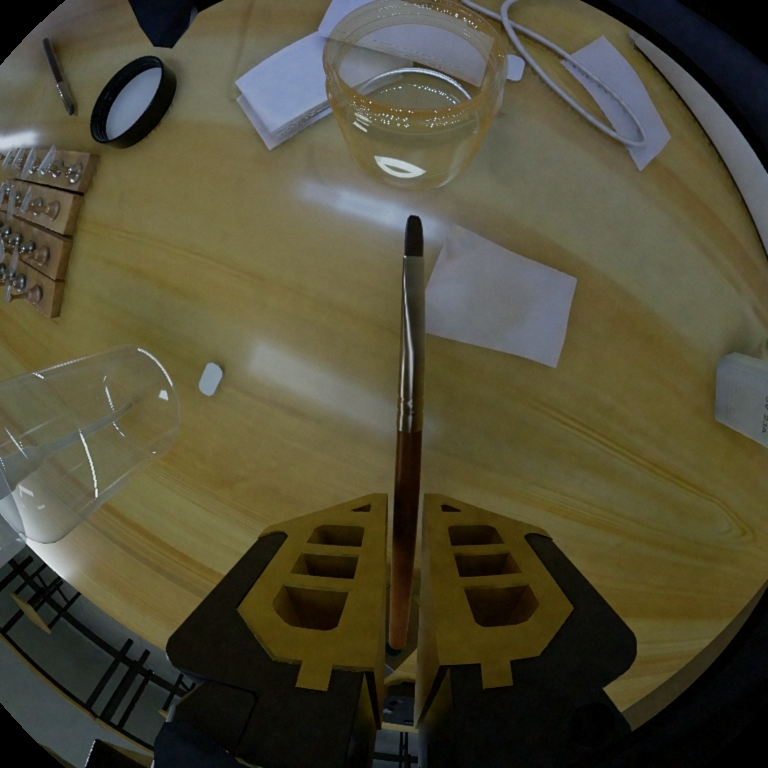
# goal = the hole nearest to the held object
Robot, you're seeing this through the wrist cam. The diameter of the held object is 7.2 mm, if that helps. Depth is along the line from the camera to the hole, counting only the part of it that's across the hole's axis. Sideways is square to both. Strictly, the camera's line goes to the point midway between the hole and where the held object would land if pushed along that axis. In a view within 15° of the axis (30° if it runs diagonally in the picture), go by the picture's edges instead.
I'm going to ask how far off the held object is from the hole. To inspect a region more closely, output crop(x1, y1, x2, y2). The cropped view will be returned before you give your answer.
crop(360, 580, 460, 680)
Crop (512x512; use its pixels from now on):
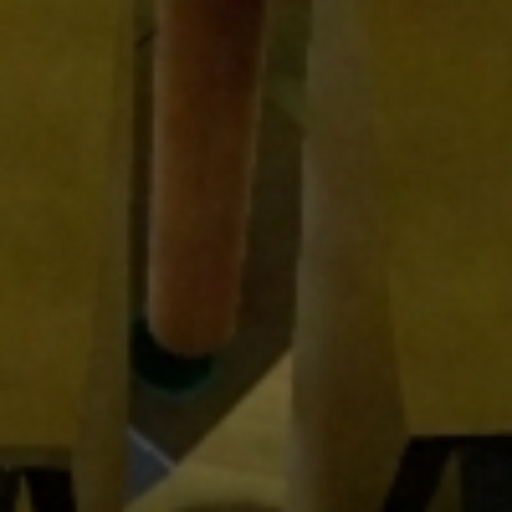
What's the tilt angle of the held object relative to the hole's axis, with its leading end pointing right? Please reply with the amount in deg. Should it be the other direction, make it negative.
17
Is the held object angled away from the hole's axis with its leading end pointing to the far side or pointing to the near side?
far side
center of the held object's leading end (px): (191, 329)
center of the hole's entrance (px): (168, 351)
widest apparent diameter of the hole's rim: 95 px
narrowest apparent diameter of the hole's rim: 73 px
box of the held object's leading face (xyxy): [150, 296, 232, 363]
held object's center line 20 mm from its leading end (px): (199, 220)
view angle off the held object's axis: 26°
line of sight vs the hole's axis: 39°
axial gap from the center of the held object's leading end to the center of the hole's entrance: 4.7 mm
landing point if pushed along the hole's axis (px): (166, 352)
